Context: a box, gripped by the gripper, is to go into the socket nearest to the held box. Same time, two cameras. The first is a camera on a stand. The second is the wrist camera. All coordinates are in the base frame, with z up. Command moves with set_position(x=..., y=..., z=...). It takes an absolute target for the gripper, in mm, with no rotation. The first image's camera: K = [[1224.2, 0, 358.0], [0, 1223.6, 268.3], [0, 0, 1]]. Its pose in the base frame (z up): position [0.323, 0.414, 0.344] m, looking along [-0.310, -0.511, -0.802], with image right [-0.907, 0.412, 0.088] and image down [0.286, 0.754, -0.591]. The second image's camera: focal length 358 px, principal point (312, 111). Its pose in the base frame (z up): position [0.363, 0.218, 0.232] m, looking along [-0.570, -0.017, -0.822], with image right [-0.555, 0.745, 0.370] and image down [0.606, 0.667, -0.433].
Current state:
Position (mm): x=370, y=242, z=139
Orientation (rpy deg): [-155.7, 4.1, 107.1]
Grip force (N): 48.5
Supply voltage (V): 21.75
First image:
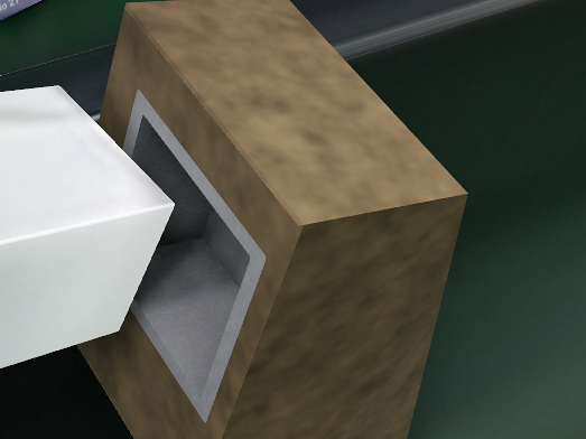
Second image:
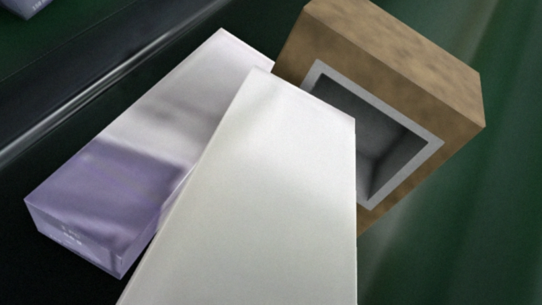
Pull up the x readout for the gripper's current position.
370 mm
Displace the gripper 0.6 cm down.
set_position(x=370, y=242, z=133)
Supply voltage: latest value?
21.75 V
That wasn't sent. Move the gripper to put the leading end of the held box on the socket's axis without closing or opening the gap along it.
set_position(x=364, y=269, z=147)
